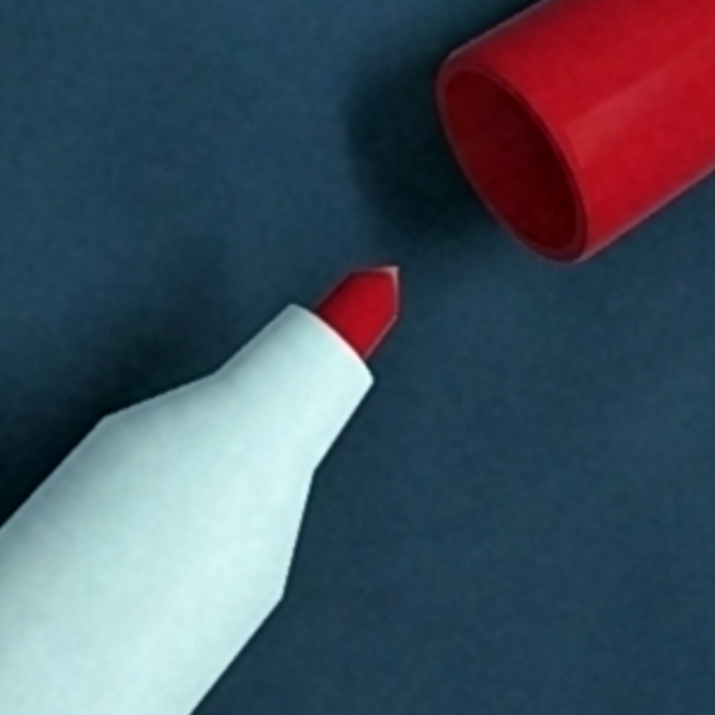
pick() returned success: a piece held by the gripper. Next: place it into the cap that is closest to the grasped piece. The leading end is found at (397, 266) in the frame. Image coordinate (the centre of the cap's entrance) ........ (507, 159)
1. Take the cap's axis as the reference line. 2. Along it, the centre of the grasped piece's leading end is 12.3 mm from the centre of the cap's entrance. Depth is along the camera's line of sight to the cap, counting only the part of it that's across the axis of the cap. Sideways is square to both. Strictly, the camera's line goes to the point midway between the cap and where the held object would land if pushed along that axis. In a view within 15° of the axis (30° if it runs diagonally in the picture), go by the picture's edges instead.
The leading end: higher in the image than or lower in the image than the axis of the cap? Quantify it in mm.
1.9 mm lower

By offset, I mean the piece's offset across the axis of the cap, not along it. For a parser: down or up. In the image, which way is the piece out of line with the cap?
down

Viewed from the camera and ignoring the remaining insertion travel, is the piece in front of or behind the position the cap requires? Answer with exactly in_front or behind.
in_front

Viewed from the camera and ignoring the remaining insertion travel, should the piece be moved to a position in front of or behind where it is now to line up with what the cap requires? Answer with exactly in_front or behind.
behind

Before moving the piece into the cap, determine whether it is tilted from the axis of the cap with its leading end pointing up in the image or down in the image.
Up

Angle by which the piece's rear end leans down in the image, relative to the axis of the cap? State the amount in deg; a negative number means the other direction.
+15.4
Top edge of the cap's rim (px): (452, 74)
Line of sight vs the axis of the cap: 65.9°
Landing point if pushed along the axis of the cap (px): (544, 170)
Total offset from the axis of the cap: 4.6 mm
